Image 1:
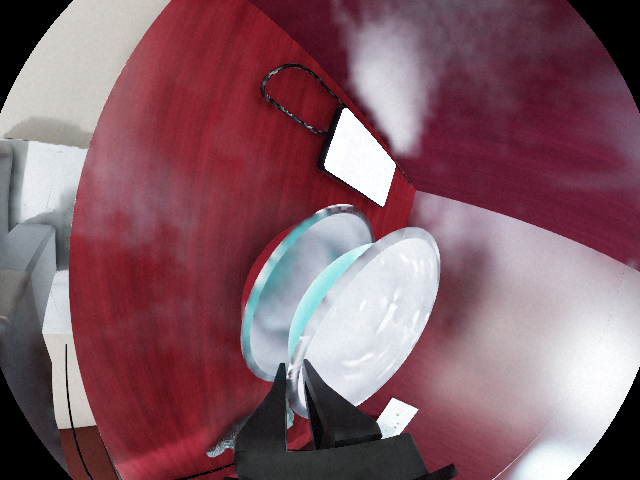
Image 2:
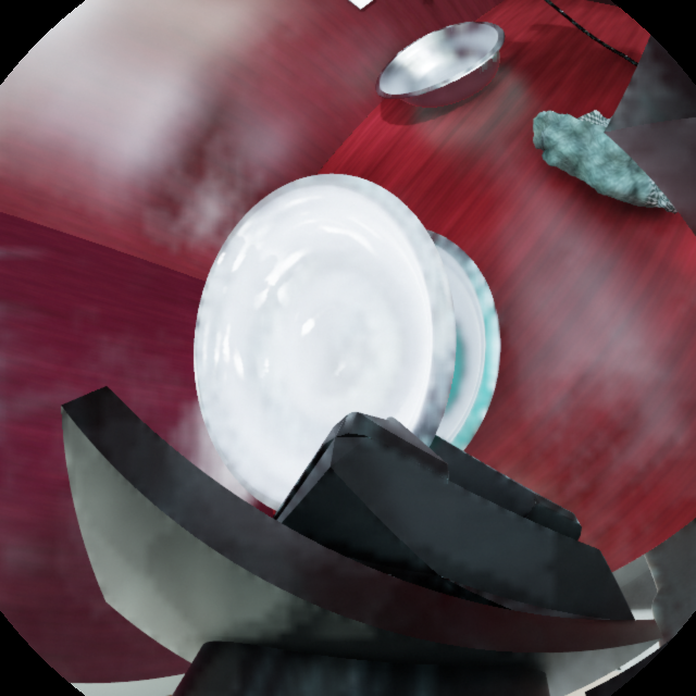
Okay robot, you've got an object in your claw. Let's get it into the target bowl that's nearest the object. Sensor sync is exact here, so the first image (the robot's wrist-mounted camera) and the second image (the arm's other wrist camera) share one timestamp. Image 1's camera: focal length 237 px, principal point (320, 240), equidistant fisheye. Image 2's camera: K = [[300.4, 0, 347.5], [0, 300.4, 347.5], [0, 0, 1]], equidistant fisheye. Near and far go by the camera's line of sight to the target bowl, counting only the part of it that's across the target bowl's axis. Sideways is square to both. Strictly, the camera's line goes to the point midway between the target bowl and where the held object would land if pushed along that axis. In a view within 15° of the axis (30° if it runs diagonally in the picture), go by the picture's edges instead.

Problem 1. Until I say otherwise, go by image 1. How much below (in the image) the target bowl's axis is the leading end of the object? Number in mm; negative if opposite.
-1.9
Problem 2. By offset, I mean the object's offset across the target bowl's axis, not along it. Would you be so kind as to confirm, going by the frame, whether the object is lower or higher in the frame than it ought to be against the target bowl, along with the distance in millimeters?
Higher, 1.9 mm
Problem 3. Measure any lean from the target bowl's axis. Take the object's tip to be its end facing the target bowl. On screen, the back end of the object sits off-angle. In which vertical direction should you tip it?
Up
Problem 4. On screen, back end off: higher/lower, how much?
Lower, 5°
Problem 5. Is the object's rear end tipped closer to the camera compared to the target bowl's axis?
Yes
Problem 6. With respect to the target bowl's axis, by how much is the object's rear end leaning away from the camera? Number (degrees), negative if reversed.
-12
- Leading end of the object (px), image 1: (344, 310)
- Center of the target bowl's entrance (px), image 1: (325, 302)
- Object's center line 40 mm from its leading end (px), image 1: (377, 332)
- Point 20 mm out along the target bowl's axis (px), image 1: (342, 312)
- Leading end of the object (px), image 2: (330, 347)
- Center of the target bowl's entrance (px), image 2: (355, 352)
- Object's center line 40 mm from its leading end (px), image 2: (282, 343)
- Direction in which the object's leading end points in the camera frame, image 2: [0.58, 0.05, 0.82]
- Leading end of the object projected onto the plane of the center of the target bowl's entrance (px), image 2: (353, 354)
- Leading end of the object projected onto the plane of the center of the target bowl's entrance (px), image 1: (326, 300)
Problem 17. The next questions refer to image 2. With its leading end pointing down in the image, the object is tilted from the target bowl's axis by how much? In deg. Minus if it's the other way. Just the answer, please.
-8
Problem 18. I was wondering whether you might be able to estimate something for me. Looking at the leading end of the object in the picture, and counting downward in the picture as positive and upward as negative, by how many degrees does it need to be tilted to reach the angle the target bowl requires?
+8°
